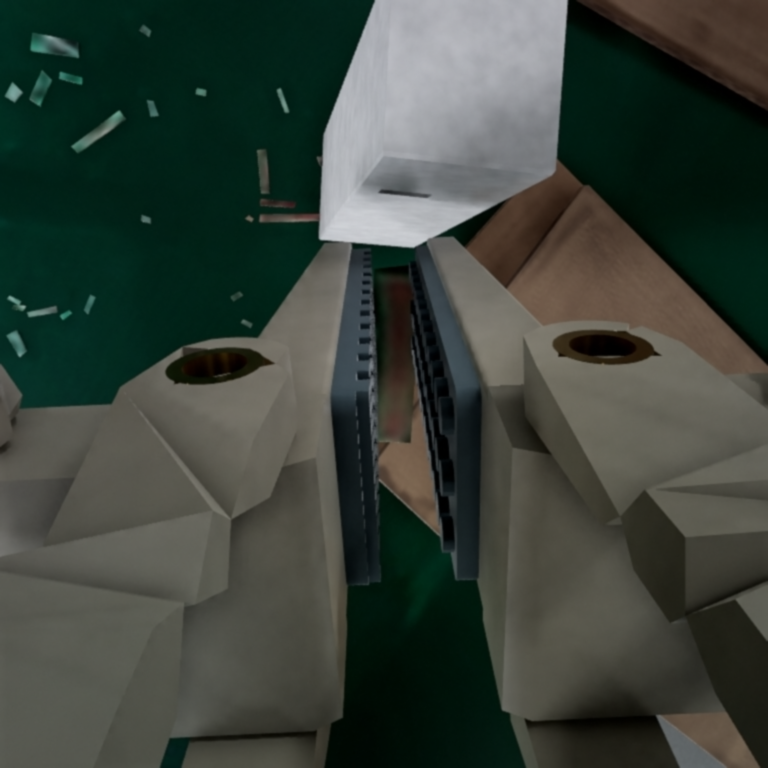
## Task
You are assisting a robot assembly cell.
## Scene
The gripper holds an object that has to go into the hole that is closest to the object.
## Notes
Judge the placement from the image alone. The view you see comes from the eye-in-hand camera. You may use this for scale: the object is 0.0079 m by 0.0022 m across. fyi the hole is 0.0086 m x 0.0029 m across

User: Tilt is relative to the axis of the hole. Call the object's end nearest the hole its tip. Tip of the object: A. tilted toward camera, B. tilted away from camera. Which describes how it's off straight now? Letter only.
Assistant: B
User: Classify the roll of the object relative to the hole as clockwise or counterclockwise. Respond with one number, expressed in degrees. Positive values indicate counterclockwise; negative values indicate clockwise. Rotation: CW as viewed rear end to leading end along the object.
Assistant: 12
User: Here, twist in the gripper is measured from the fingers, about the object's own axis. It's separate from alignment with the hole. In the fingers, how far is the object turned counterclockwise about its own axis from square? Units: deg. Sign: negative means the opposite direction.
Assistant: -1
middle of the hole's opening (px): [404, 193]
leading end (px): [398, 263]
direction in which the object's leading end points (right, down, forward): [0.05, -1.00, 0.03]
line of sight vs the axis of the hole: 77°
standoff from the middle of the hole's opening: 11.4 mm
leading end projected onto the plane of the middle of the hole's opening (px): [402, 193]
